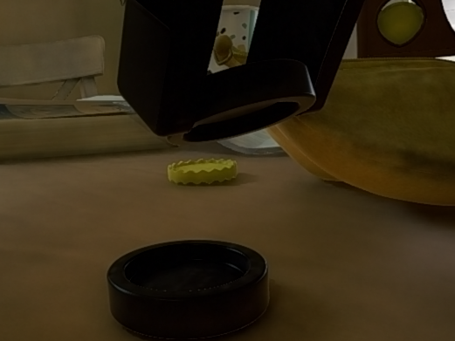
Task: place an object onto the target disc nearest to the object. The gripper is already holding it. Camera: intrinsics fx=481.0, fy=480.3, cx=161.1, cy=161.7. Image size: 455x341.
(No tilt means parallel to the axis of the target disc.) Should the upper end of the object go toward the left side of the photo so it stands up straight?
No

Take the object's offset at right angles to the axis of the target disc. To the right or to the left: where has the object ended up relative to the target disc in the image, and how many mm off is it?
To the right, 12.6 mm

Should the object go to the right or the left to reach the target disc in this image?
The left

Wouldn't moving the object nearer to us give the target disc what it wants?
Yes

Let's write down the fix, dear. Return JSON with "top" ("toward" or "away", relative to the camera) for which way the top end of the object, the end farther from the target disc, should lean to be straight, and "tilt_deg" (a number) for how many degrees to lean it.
{"top": "toward", "tilt_deg": 17}
